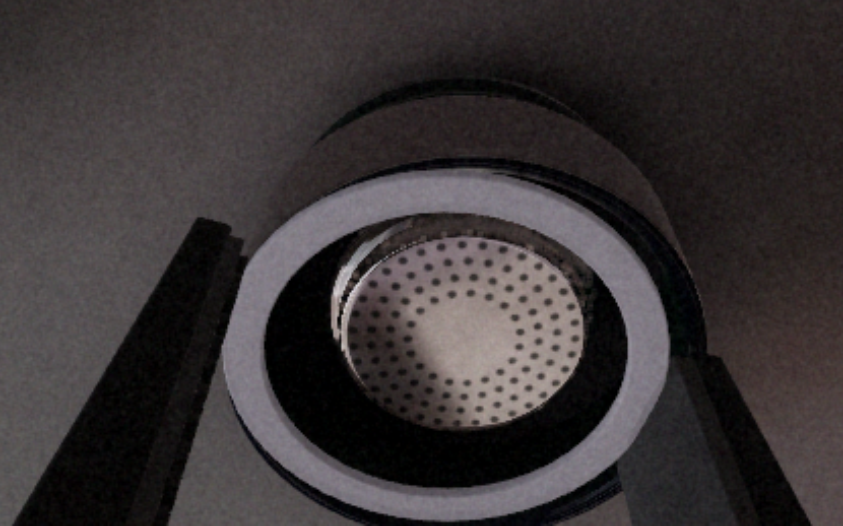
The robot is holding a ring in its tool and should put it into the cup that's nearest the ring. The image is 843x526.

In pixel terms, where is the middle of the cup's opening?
(465, 370)
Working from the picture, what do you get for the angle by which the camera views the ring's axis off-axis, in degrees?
41°
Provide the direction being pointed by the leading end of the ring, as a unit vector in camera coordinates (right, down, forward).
[0.00, -0.46, 0.89]
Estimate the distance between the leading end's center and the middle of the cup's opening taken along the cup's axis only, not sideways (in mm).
4.9 mm
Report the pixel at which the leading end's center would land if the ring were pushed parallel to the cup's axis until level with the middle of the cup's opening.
(445, 334)
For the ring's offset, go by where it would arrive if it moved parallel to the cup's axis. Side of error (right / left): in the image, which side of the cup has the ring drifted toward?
Left
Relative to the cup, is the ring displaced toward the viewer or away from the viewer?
Toward the viewer
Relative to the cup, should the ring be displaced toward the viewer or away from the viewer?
Away from the viewer
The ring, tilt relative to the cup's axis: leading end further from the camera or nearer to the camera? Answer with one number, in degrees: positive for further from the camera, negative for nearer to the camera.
-2
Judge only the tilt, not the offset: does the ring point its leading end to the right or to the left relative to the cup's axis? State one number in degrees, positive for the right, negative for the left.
+1
